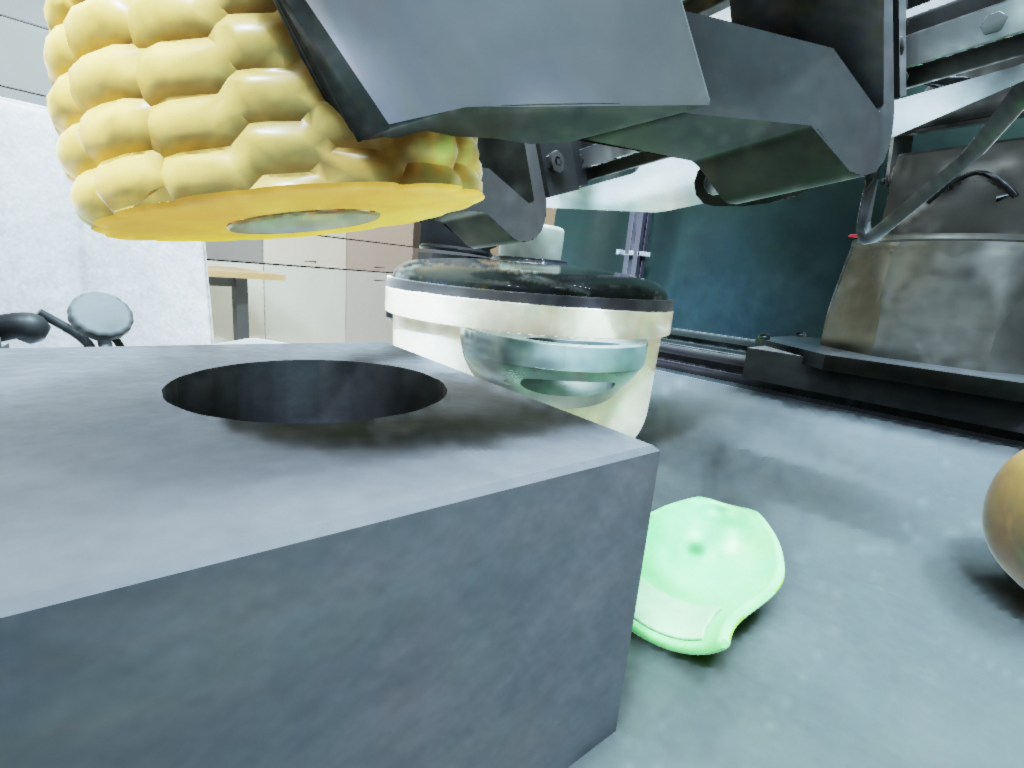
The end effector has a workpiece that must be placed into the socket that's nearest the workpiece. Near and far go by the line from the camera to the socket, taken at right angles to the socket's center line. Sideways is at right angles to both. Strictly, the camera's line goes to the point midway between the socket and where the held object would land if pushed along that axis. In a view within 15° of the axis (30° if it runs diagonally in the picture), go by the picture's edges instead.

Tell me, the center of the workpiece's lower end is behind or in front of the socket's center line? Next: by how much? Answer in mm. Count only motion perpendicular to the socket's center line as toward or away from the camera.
in front, 23.0 mm
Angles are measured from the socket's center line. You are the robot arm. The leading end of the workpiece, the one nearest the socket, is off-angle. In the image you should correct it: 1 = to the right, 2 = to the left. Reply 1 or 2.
2
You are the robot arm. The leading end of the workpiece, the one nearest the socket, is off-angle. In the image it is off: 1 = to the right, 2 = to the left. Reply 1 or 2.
1
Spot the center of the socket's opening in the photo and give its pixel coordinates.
(318, 384)
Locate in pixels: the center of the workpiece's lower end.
(310, 223)
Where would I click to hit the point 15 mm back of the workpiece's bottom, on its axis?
(279, 72)
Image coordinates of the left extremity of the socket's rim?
(165, 384)
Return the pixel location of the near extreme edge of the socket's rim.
(319, 423)
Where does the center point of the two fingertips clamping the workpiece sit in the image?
(174, 73)
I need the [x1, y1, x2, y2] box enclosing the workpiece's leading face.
[84, 188, 484, 245]
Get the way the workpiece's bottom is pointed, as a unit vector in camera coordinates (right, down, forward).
[0.12, 0.96, 0.24]
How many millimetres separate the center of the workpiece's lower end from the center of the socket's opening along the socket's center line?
23.9 mm
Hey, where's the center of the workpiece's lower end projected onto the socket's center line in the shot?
(317, 233)
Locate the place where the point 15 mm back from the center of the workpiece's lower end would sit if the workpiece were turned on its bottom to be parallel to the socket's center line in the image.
(309, 73)
